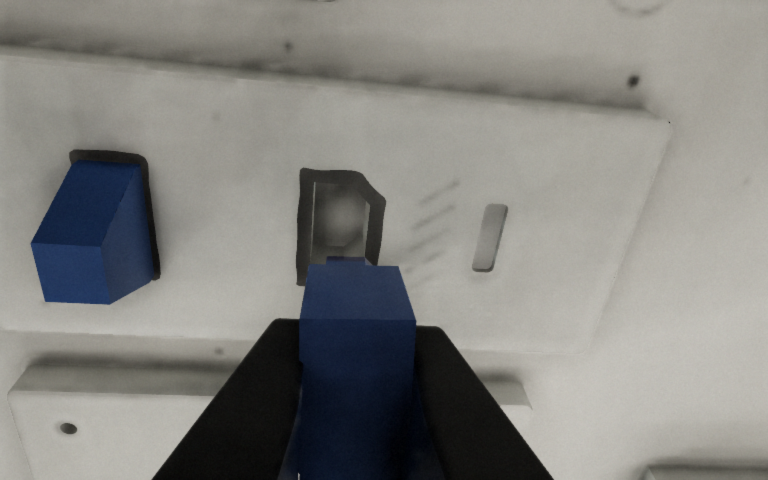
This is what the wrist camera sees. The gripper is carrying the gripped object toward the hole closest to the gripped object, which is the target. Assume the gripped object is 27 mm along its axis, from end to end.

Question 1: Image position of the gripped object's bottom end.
[350, 307]
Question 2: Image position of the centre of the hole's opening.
[339, 232]
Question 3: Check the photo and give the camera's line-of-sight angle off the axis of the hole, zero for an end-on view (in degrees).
28°
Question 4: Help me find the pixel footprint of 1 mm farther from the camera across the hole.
5.0
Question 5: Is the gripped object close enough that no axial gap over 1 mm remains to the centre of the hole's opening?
No
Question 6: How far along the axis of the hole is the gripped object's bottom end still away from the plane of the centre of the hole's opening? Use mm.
14.5 mm
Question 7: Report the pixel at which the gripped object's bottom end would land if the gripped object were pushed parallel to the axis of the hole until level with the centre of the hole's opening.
[349, 260]
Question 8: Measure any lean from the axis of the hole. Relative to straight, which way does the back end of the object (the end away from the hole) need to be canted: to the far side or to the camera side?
Far side
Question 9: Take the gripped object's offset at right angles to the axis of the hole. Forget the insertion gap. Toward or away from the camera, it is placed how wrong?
Too far away from the camera
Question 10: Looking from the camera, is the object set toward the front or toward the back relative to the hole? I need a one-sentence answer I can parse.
It is set toward the back.
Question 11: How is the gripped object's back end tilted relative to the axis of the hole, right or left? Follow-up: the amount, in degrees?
0°
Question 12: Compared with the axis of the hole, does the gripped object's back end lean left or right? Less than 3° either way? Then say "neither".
neither
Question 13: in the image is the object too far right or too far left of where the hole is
too far right
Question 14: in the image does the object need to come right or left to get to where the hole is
left
